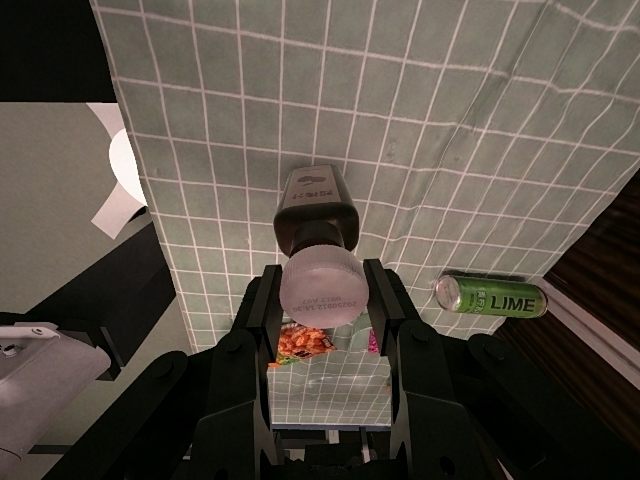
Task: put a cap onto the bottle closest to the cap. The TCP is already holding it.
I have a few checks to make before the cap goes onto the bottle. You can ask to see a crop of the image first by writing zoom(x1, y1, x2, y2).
zoom(250, 170, 410, 330)
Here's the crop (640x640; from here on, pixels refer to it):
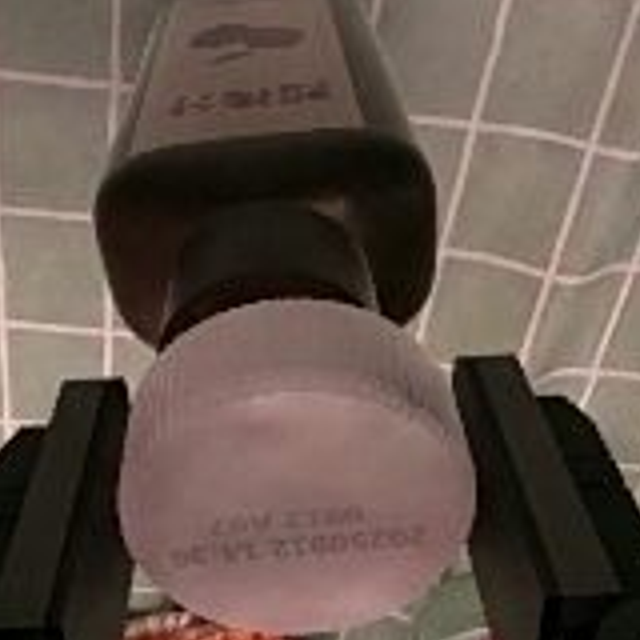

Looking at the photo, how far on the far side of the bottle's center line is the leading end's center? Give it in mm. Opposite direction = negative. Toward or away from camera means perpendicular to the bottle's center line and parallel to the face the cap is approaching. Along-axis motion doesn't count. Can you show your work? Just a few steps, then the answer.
Leading end at (293, 432), bottle at (272, 369)
Gap along the axis ≈ 18.7 mm
Pushed straight on, it lands at (288, 345)
Its miss has a component of 23.1 px toward the camera
Scale that way ≈ 5.43 px/mm
Offset = 23.1 / 5.43 = 4.3 mm
Answer: -4.3

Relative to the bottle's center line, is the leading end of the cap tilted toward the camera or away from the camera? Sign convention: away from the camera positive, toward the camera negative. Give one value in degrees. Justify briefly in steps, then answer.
Leading end at (293, 432)
10 mm back along its center line: (296, 489)
If it were straight, that would be at (296, 489)
The difference has a component of 0.0 px away from the camera
At about 6.09 px/mm, that's 0.0 / 6.09 = 0.0 mm
Its tail end leans asin(0.0 / 10) = 0° that way
Answer: 0

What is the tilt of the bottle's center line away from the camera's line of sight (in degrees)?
38°

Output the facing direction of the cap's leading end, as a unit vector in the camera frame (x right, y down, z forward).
[-0.02, -0.53, 0.85]
